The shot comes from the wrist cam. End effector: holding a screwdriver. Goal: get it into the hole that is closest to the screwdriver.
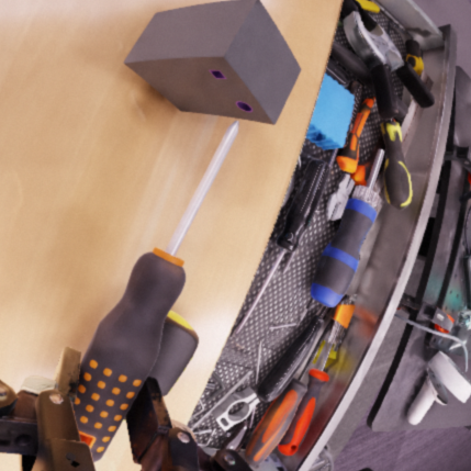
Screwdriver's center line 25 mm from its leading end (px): (211,172)
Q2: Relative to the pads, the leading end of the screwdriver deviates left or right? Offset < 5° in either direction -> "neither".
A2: neither
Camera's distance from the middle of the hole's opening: 15.0 cm
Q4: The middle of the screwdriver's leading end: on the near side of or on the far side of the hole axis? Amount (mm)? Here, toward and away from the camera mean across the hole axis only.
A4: 2 mm to the far side
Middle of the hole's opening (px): (244,106)
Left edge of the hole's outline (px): (237,103)
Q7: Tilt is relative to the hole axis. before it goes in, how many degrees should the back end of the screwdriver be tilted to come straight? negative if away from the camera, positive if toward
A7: +2.2°
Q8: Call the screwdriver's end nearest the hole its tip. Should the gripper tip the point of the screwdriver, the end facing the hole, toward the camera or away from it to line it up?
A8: Away from it
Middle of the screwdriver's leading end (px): (237,121)
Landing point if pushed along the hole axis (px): (244,108)
